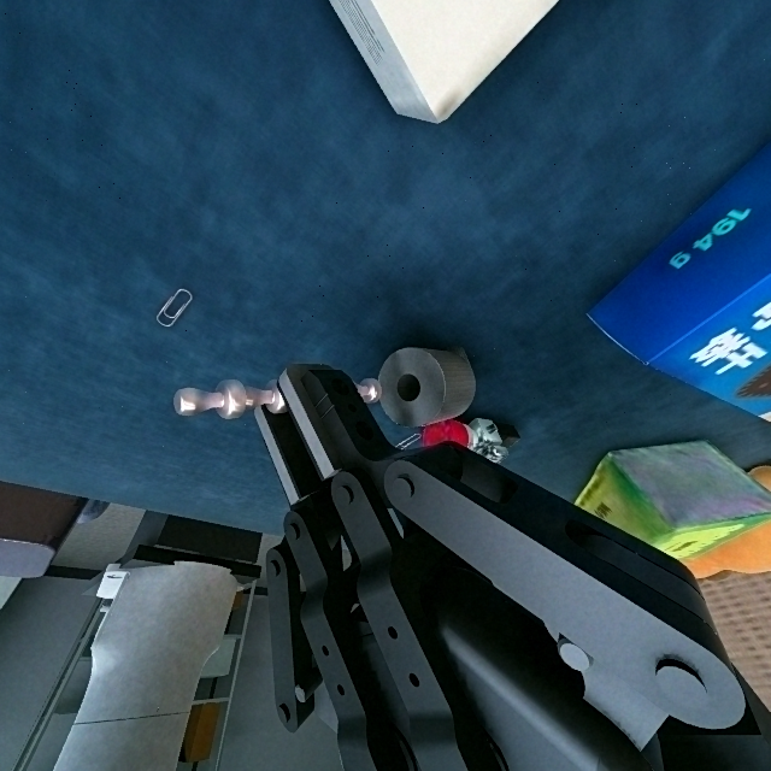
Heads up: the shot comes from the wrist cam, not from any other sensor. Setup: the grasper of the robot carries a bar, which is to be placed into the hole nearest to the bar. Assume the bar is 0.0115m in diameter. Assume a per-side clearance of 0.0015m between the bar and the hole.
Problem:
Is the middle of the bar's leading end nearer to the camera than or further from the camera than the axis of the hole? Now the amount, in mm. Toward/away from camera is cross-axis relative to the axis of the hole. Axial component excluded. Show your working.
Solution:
Leading end at (372, 390), hole at (408, 387)
Gap along the axis ≈ 24.2 mm
Pushed straight in, it lands at (402, 388)
Its miss has a component of 6.1 px further from the camera
Scale that way ≈ 1.58 px/mm
Offset = 6.1 / 1.58 = 3.9 mm
Answer: further, 3.9 mm
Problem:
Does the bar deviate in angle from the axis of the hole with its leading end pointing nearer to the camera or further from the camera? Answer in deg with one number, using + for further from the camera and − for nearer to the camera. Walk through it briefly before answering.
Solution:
If it were straight, the bar would be seen about 40° from end-on
It's seen about 40° from end-on
Its rear end leans 40 - 40 = 0°
Answer: 0
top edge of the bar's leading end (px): (371, 378)
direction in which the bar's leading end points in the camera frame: [0.61, -0.03, 0.79]
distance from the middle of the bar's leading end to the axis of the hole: 3.9 mm
